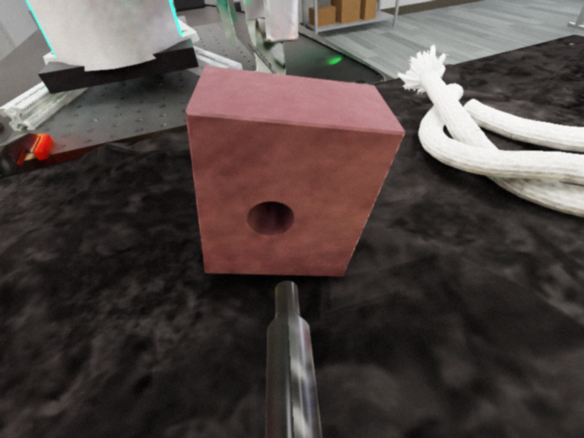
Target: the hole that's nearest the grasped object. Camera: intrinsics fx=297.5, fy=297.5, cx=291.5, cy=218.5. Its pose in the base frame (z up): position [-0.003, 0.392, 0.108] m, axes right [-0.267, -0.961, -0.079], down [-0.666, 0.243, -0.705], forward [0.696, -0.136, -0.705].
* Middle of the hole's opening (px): [270, 219]
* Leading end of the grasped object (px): [286, 288]
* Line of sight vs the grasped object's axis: 47°
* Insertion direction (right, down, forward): [-0.06, -0.70, 0.71]
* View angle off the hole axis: 45°
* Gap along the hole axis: 25.5 mm
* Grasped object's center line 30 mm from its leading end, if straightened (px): [293, 417]
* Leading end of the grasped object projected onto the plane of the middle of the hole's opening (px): [282, 222]
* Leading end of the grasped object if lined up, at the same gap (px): [272, 285]
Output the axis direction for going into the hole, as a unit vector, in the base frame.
[0.98, -0.21, 0.00]
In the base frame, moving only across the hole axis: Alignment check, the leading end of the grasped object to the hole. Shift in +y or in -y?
+y
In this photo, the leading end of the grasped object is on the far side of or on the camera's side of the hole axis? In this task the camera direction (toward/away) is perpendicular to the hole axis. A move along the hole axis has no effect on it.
Far side
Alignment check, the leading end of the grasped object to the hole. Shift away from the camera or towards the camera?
Towards
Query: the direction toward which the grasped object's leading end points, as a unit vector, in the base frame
[0.96, -0.20, -0.19]
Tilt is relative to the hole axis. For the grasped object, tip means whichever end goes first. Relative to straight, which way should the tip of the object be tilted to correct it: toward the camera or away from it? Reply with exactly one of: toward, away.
toward
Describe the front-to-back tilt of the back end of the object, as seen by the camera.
Leaning toward the camera
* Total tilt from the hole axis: 11°
